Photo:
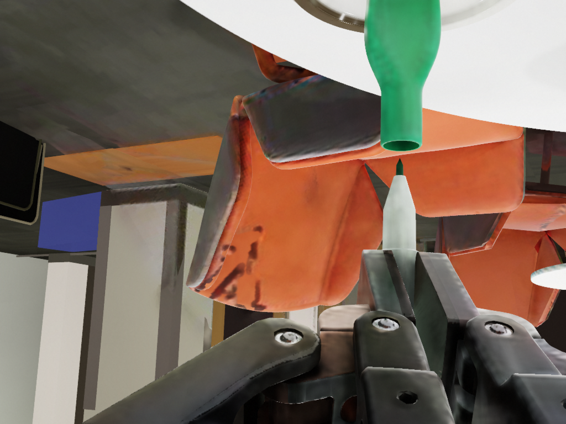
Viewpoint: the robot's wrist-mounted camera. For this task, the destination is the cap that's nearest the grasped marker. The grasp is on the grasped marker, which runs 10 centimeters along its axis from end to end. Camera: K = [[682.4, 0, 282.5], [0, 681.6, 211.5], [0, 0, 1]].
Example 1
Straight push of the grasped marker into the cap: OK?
No. Shift the grasped marker 1.8 mm toward the viewer. Then slide it straight in.
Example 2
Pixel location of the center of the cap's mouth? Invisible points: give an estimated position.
(401, 145)
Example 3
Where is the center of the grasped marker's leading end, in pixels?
(399, 157)
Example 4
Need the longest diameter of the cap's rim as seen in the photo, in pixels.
36 px
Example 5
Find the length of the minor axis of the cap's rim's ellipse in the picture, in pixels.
10 px
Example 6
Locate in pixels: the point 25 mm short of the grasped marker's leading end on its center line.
(399, 252)
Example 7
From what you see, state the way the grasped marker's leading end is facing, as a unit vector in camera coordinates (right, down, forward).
[0.04, -0.98, 0.18]
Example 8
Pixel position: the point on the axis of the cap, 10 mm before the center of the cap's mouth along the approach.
(400, 183)
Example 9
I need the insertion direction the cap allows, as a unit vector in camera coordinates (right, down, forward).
[0.04, -0.98, 0.19]
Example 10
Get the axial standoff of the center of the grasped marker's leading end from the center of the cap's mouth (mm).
2.7 mm
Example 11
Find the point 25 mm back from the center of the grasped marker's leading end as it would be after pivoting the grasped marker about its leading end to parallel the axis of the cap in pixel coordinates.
(398, 251)
